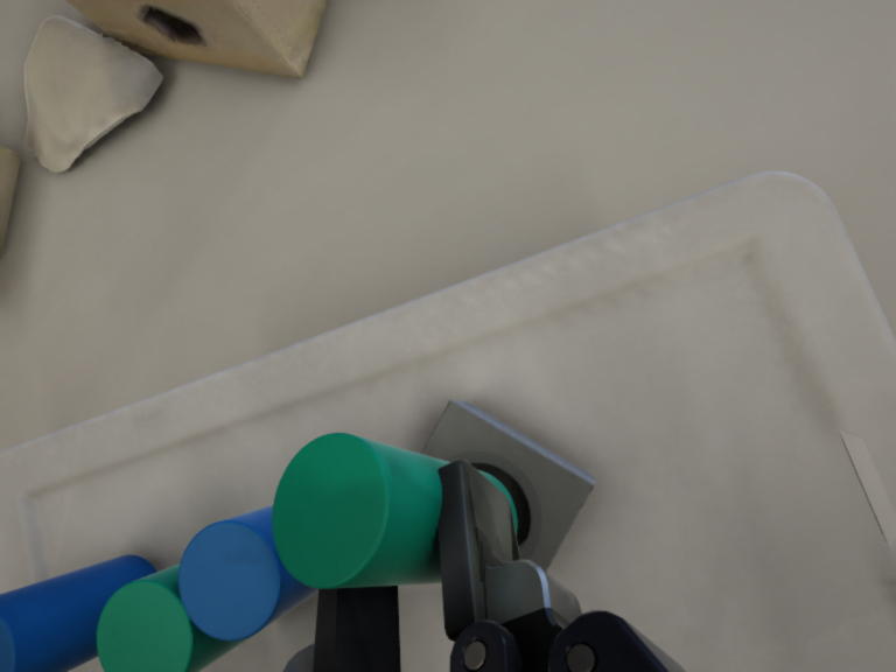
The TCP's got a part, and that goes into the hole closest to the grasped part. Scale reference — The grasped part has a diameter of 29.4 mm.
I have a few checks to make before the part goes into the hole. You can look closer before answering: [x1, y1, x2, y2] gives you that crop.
[300, 372, 600, 672]
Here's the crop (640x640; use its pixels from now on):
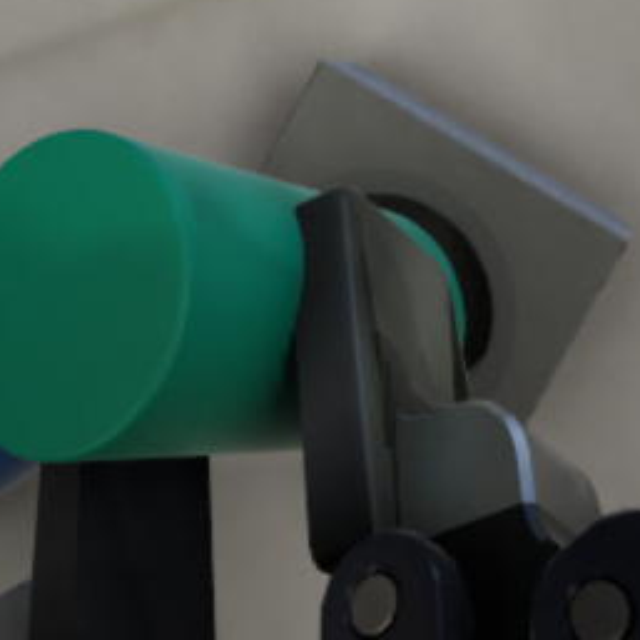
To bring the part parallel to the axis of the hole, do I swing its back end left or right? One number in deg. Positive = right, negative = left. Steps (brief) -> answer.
Leading end at (361, 324)
50 mm back along its center line: (118, 295)
If it were straight, that would be at (253, 416)
The difference has a component of 148.0 px left
At about 10.13 px/mm, that's 148.0 / 10.13 = 14.6 mm
Its back end leans asin(14.6 / 50) = 17° that way, so its leading end points right
Answer: 17
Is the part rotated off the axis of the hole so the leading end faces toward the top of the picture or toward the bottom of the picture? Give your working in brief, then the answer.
Leading end at (361, 324)
50 mm back along its center line: (118, 295)
If it were straight, that would be at (253, 416)
The difference has a component of 107.3 px toward the top of the picture
At about 11.04 px/mm, that's 107.3 / 11.04 = 9.7 mm
Its back end leans asin(9.7 / 50) = 11° that way, so its leading end points toward the bottom of the picture
Answer: Down
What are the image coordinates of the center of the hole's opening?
(379, 307)
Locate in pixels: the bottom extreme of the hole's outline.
(380, 424)
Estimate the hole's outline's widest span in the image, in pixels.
233 px
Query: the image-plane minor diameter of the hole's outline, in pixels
217 px
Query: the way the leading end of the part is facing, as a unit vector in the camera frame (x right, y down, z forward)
[0.50, 0.31, 0.81]
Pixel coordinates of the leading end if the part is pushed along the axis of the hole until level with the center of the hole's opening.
(378, 309)
